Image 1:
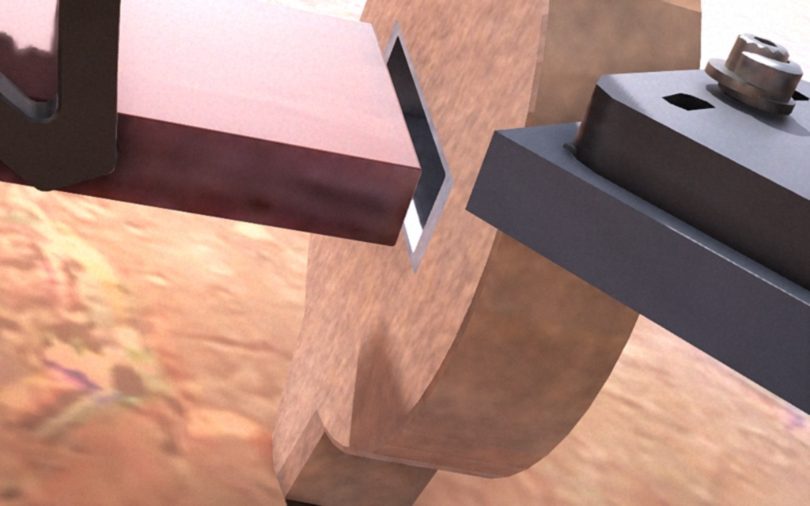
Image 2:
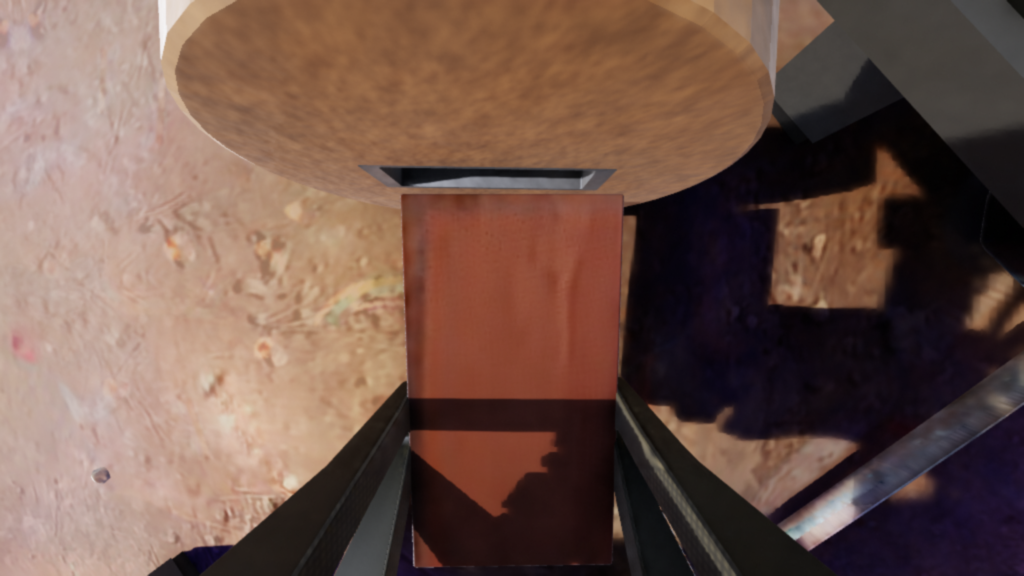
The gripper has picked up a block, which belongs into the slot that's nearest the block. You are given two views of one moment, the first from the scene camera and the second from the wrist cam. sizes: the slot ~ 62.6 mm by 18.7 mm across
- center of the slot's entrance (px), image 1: [405, 136]
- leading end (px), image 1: [384, 128]
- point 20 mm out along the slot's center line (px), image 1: [315, 115]
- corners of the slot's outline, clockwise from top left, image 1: [397, 34], [446, 175], [413, 253], [371, 105]
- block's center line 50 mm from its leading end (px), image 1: [142, 82]
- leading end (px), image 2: [512, 199]
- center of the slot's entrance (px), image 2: [490, 179]
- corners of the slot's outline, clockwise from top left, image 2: [378, 167], [597, 170], [582, 189], [401, 186]
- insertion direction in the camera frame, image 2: [0.01, -1.00, -0.05]
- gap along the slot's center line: 7 mm
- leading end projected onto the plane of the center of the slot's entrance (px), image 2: [512, 175]
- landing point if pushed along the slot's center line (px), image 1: [417, 136]
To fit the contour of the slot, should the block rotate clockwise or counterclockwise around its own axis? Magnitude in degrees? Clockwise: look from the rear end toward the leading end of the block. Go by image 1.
counterclockwise, 1 degree
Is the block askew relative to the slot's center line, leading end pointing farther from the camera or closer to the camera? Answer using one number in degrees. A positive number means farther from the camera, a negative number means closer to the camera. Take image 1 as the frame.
0
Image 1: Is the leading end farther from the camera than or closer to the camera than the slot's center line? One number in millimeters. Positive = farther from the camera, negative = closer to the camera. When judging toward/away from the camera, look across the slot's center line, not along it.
-8
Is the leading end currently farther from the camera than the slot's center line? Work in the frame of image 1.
no
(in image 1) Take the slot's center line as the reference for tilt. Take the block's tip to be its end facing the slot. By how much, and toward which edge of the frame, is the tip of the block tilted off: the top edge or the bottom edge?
3° toward the top edge
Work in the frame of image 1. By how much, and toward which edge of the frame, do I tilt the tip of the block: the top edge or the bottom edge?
3° toward the bottom edge
